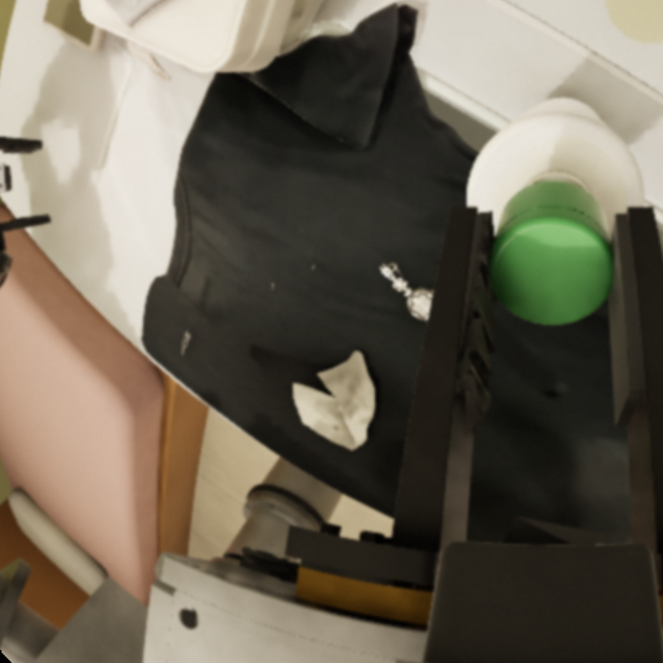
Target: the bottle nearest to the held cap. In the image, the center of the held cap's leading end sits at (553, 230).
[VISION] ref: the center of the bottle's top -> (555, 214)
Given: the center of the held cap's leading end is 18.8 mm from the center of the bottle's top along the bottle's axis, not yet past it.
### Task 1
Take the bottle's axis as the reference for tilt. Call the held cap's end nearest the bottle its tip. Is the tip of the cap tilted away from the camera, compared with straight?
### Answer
No

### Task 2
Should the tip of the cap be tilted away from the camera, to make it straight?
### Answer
Yes
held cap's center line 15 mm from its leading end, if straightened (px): (551, 247)
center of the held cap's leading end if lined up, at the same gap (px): (554, 231)
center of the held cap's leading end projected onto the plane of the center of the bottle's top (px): (554, 214)
